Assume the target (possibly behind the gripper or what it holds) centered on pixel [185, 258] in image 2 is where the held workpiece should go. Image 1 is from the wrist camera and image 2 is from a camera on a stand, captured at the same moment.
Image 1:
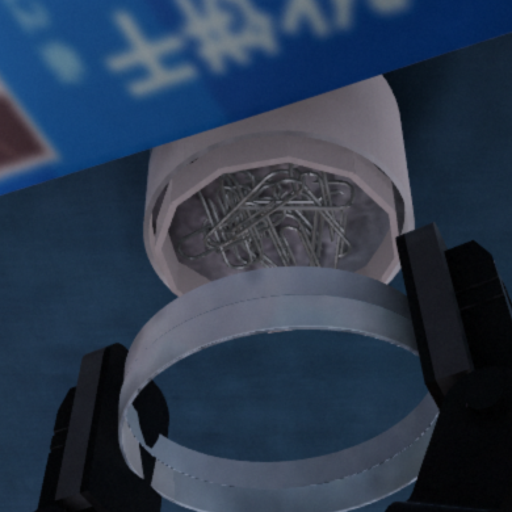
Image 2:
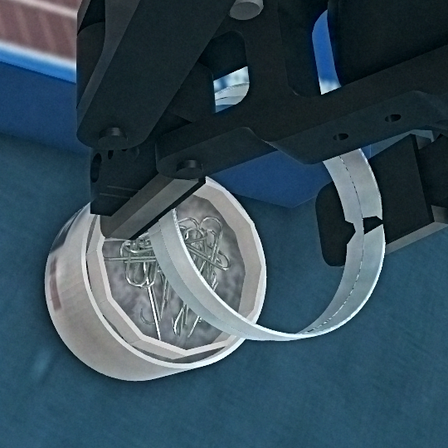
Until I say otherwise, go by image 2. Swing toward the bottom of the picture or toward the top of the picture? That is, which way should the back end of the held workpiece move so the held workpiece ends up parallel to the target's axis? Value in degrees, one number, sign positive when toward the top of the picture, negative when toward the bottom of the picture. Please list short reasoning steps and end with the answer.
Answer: Leading end at (252,216)
10 mm back along its center line: (276,206)
If it were straight, that would be at (274,205)
The difference has a component of 2.2 px toward the bottom of the picture
At about 4.45 px/mm, that's 2.2 / 4.45 = 0.5 mm
Its back end leans asin(0.5 / 10) = 3° that way, so its leading end points toward the top of the picture
Final answer: 3
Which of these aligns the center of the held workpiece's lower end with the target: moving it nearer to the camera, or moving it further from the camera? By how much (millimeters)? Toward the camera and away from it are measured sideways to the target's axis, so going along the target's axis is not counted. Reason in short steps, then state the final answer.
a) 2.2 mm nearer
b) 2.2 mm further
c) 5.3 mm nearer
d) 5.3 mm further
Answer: Image 2: leading end at (252,216), target at (185,258)
Image 1: leading end at (281,376), target at (277,253)
Let g be the gap along the axis, d the offset away from image 2's camera, and s the offset downward in image 2
s ≈ -1.7 mm
In image 2 it looks 18.6 mm out along the axis: 0.49 g + 0.87 d + 0.01 s = 18.6
In image 1 it looks 22.2 mm out along the axis: 0.71 g - 0.57 d + 0.42 s = 22.2
Solving: g = 34.1 mm, d = 2.2 mm
Final answer: a
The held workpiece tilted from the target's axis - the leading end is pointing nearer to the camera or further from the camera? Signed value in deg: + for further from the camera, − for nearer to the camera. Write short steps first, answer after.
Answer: If it were straight, the held workpiece would be seen about 35° from end-on
It's seen about 37° from end-on
Its back end leans 37 - 35 = 2° further from the camera, so its leading end points nearer to the camera
Final answer: -2
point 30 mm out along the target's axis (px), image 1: (280,368)
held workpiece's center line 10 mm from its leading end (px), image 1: (286,421)
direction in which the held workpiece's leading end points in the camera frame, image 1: [-0.03, -0.77, 0.63]
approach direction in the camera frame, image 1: [0.03, -0.78, 0.63]
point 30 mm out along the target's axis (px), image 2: (239,231)
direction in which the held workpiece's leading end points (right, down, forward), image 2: [-0.47, 0.33, 0.82]
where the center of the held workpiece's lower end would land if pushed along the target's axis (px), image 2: (189,249)
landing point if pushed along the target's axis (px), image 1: (277,243)
